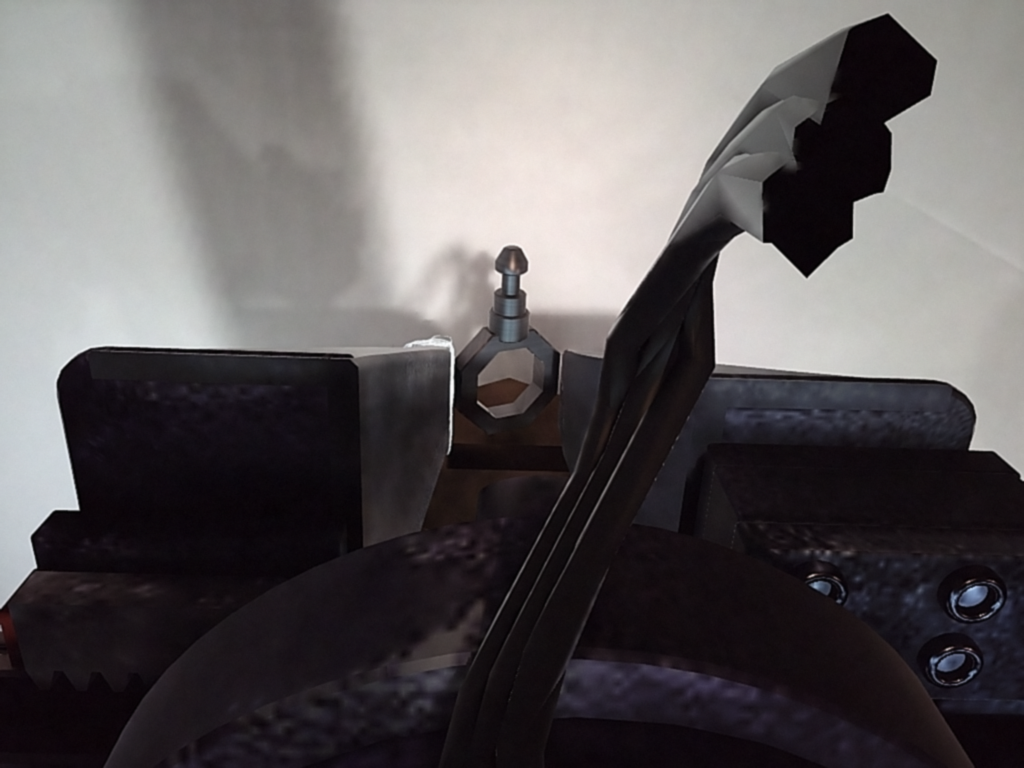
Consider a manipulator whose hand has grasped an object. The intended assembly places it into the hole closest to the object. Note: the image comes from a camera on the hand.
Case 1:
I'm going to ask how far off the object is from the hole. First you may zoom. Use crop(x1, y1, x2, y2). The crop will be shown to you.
crop(270, 180, 600, 510)
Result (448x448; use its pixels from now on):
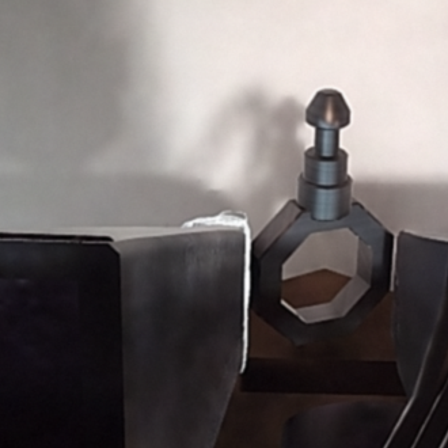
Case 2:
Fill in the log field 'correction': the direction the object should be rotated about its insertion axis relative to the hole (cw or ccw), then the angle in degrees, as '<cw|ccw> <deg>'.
cw 25
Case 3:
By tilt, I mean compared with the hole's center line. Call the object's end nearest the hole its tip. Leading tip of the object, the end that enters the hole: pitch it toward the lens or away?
Away
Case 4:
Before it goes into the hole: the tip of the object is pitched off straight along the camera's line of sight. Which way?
Toward the lens
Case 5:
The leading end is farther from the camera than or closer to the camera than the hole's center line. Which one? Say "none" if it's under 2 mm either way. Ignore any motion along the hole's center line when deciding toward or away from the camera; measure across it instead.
farther
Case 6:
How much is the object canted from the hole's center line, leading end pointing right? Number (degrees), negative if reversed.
0
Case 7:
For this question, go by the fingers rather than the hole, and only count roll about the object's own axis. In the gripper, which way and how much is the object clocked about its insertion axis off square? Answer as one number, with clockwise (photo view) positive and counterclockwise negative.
-24°
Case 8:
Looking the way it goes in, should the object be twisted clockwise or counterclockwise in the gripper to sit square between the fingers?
It should be twisted clockwise in the gripper.
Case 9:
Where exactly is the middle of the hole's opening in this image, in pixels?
(326, 376)
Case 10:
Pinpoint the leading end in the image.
(317, 334)
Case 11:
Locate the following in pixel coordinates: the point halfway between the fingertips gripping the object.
(320, 251)
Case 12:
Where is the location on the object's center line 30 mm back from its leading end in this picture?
(326, 138)
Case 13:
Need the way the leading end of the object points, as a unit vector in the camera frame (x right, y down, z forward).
[-0.05, 0.89, 0.45]
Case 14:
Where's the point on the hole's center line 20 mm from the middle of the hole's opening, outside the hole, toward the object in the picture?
(332, 255)
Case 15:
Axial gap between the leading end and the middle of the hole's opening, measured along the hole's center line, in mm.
2 mm
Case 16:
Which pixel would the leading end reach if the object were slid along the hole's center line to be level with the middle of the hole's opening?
(317, 345)
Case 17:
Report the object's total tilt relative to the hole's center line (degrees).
6°
